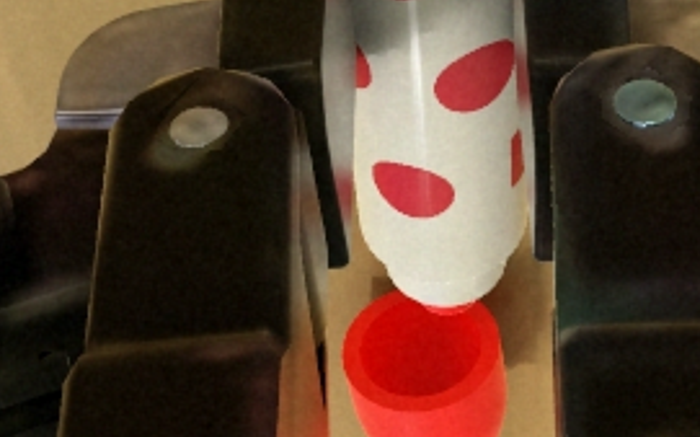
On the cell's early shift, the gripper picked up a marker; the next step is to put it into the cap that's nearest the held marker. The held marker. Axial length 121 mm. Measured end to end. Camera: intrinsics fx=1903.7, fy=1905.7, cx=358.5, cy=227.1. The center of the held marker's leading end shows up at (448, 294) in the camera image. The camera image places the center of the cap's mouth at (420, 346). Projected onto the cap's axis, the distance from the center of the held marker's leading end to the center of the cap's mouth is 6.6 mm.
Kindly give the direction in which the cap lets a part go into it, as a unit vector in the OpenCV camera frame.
[0.15, 0.65, 0.74]
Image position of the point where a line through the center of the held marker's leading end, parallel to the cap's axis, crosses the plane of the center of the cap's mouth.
(455, 332)
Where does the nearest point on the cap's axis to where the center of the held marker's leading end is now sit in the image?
(412, 309)
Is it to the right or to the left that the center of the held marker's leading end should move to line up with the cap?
left
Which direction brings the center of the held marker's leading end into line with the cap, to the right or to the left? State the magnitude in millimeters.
left, 4.0 mm
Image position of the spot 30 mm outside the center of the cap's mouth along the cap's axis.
(380, 160)
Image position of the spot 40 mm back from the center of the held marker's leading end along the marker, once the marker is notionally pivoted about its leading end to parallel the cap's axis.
(395, 20)
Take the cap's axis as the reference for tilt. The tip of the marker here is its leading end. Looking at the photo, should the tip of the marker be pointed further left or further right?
It should be pointed further right.
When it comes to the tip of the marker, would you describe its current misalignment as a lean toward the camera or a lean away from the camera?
Away
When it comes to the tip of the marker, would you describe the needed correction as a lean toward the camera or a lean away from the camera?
Toward
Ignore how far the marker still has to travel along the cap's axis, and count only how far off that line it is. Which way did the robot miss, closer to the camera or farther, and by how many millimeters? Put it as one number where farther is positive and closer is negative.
+1.0 mm
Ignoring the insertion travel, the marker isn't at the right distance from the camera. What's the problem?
It's too far from the camera.
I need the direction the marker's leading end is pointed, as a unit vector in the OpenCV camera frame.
[0.07, 0.56, 0.82]
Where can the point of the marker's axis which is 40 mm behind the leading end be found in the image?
(434, 55)
